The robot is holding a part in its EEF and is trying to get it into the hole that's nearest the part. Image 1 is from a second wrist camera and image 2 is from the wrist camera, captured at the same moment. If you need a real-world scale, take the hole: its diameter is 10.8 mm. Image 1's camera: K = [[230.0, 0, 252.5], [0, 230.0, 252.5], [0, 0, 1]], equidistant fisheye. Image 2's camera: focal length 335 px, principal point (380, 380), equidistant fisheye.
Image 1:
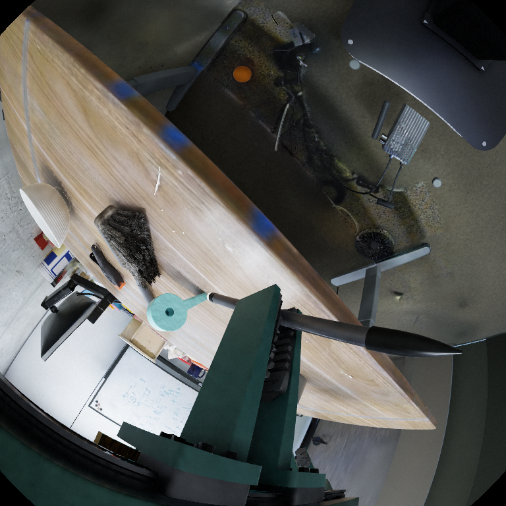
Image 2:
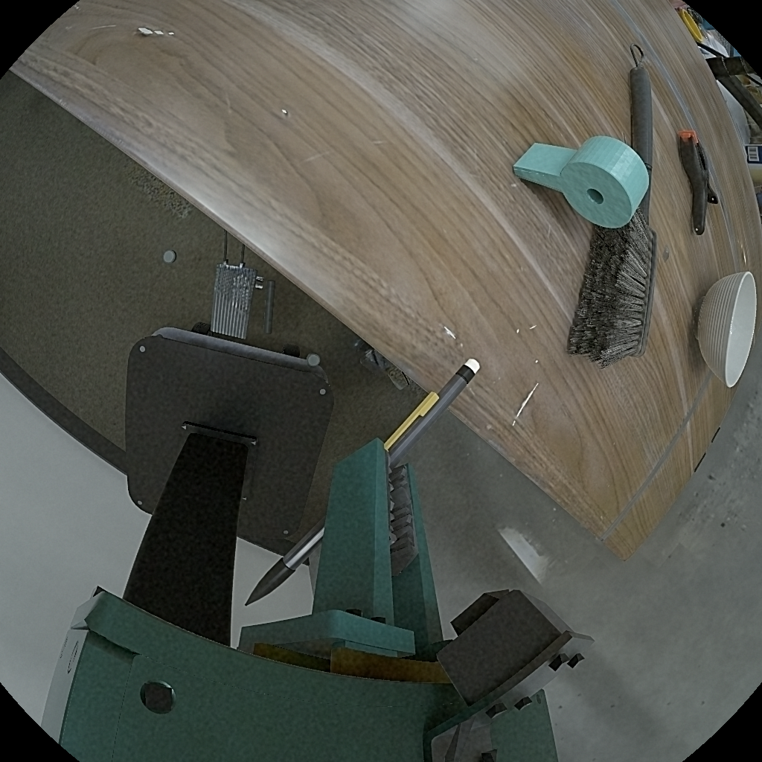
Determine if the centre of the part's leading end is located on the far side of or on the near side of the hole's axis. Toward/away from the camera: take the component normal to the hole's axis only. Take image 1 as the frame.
Near side
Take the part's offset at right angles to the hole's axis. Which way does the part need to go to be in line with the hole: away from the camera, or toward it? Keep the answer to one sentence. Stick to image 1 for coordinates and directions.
It needs to go away from the camera.
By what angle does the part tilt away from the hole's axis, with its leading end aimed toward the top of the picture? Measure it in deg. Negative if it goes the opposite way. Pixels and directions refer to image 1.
16
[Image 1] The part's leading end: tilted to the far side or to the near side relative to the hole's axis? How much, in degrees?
Far side, 5 degrees
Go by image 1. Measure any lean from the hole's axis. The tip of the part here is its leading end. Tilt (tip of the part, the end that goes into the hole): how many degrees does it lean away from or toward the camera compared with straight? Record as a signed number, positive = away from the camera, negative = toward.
5°
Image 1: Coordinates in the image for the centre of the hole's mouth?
(169, 312)
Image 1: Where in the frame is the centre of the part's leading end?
(210, 296)
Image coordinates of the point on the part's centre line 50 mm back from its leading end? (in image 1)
(249, 308)
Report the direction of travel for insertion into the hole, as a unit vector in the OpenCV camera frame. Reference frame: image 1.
[-0.59, 0.31, 0.75]
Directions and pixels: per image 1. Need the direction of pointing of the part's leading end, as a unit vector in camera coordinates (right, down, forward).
[-0.59, 0.03, 0.81]
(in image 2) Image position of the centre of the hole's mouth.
(594, 196)
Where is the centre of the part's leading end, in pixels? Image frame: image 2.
(475, 362)
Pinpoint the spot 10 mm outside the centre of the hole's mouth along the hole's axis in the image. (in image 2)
(587, 206)
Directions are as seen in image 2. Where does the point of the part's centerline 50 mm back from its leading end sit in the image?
(401, 446)
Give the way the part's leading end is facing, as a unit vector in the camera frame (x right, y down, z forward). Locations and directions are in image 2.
[0.68, -0.71, 0.19]
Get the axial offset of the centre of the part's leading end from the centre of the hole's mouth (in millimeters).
116.9 mm
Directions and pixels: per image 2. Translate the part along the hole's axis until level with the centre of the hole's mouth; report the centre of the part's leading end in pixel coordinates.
(597, 200)
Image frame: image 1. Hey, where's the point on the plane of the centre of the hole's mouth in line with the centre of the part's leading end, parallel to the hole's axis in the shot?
(167, 310)
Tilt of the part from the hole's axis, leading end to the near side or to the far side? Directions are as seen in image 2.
Far side
